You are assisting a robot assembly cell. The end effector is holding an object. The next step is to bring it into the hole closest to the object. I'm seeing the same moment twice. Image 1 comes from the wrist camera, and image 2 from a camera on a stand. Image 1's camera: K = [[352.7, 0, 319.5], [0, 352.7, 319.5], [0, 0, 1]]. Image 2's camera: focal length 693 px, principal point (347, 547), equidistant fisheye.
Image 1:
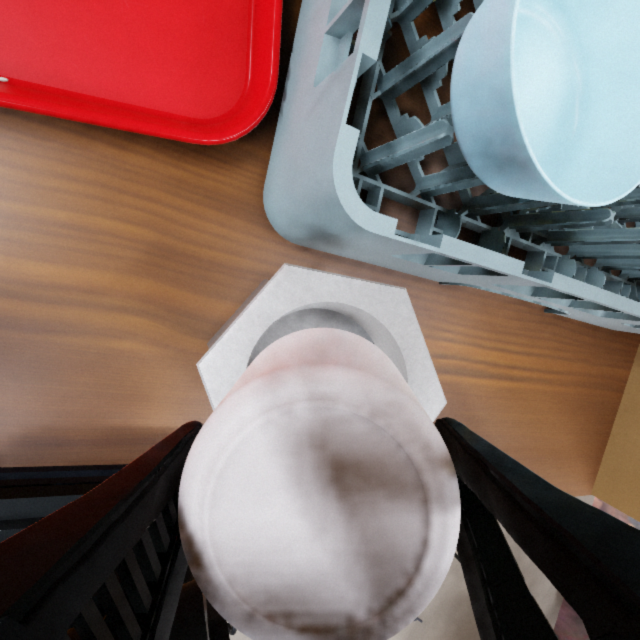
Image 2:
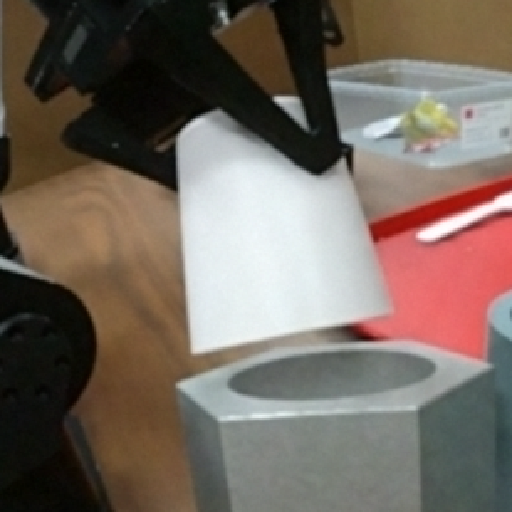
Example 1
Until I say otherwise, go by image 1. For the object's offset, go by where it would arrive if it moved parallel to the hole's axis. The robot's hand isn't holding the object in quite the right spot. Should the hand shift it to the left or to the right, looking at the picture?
It should shift it to the right.

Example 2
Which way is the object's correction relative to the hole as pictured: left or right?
Right

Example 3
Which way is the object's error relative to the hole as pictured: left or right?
Left

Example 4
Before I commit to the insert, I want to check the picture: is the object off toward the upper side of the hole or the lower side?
It's off toward the lower side in the picture.

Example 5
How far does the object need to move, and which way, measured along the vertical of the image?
11.3 mm toward the top

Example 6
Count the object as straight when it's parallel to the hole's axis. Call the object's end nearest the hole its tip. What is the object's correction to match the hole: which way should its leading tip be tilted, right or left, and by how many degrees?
Left, 11 degrees
